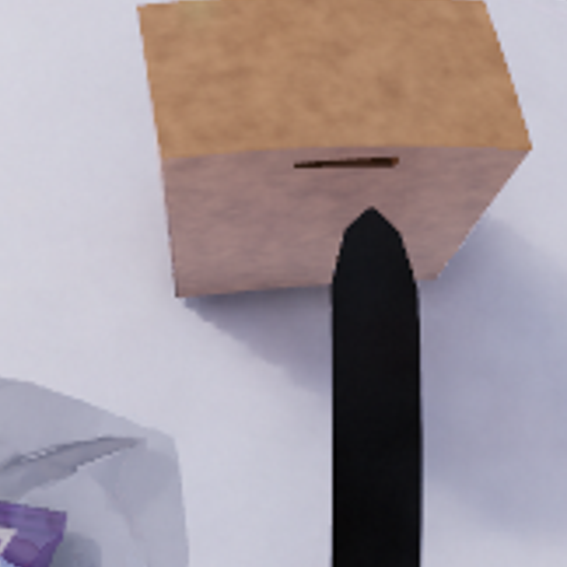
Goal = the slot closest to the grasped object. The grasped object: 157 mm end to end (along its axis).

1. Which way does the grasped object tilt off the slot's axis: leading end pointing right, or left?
Right

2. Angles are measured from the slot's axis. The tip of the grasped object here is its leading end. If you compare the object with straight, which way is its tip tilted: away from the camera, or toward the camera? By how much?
Toward the camera, 8 degrees

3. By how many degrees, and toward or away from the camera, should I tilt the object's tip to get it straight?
8 degrees, away from the camera.
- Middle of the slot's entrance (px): (346, 164)
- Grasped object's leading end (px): (371, 207)
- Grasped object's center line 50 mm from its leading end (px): (375, 475)
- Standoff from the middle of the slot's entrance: 11.2 mm
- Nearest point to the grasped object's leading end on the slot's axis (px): (356, 214)
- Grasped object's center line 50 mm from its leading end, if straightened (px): (417, 471)
